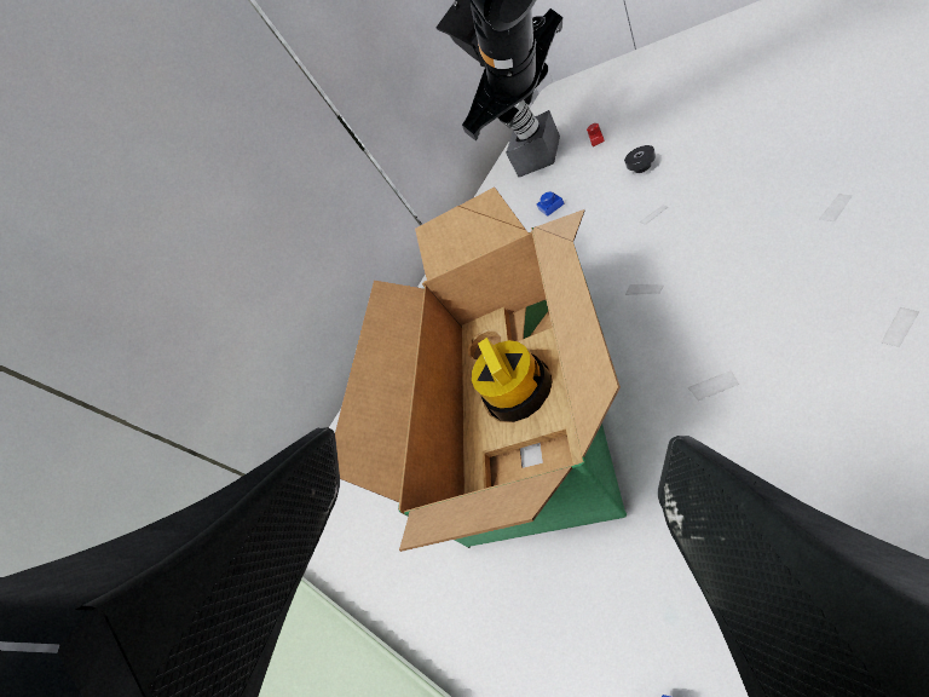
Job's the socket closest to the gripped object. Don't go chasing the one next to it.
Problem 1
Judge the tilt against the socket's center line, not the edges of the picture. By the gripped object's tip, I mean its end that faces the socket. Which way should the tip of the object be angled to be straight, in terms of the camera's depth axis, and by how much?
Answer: Toward the camera, 8°
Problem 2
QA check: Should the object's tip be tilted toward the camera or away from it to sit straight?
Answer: The tip should be tilted 8° toward the camera.
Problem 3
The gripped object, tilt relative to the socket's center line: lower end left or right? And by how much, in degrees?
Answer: right, 9°
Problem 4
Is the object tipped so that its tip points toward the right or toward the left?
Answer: Its tip points toward the right.
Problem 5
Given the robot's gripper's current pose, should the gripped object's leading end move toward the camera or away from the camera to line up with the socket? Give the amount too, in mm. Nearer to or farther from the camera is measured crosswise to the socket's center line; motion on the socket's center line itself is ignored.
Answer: Unclear from this view: probably between 12 mm toward and 7 mm away. A closer look or another angle would help.
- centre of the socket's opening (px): (527, 133)
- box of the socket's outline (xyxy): [515, 124, 539, 142]
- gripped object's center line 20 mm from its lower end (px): (521, 119)
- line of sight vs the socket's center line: 68°
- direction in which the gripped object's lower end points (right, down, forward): [0.64, 0.40, 0.66]
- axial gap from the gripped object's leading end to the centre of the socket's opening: 5 mm
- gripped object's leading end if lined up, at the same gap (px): (526, 130)
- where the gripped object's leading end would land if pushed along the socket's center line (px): (530, 133)
